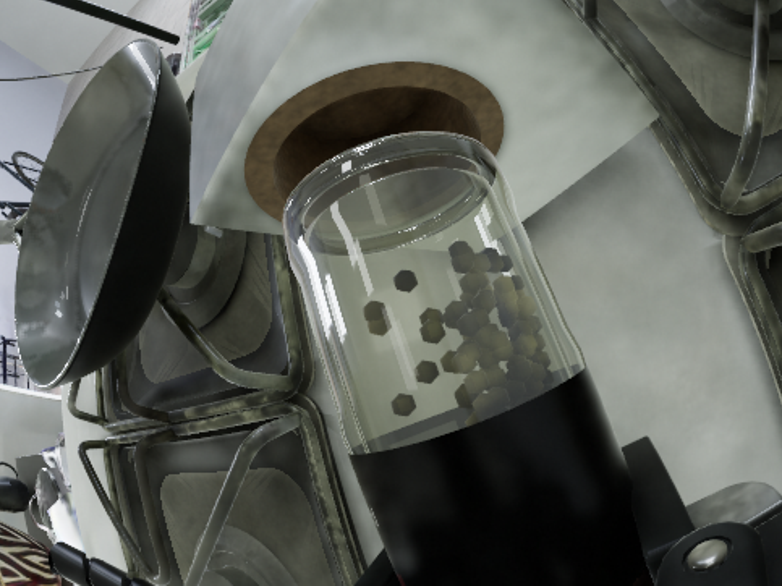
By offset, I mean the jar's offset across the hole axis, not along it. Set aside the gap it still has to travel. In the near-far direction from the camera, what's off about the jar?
It's too near the camera.
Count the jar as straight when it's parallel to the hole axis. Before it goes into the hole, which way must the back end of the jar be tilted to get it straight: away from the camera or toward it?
The back end must be tilted 5° toward the camera.
